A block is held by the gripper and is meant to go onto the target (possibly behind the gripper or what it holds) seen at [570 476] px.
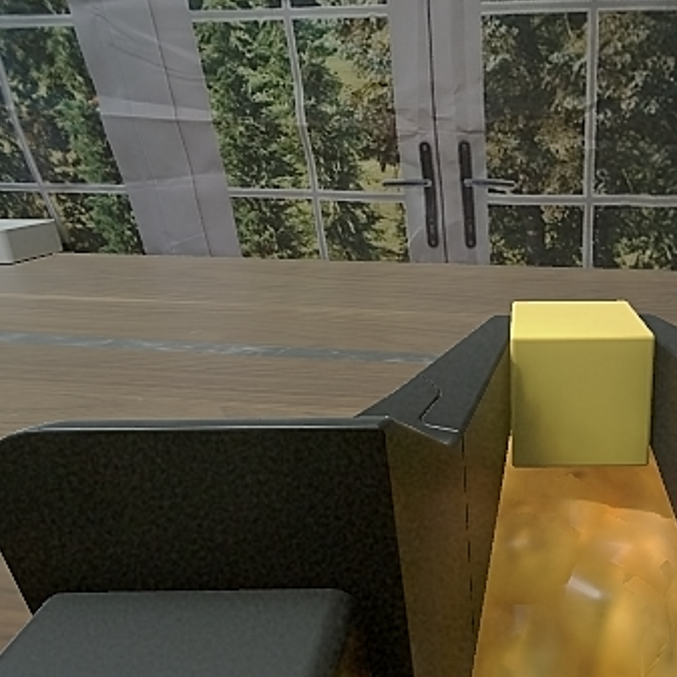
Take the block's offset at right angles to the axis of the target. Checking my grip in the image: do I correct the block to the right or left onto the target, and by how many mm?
Left, 0.6 mm
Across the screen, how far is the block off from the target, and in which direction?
0.6 mm to the right
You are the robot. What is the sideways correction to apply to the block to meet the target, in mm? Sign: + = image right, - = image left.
-0.6 mm
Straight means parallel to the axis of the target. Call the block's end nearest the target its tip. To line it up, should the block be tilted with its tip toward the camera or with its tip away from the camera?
Tilt it 5° with its tip away from the camera.
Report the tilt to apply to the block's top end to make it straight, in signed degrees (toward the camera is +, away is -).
+5°
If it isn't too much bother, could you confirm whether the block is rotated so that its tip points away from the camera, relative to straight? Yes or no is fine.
No
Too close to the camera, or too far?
Too far.
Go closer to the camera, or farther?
Closer.
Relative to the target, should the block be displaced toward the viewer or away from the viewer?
Toward the viewer
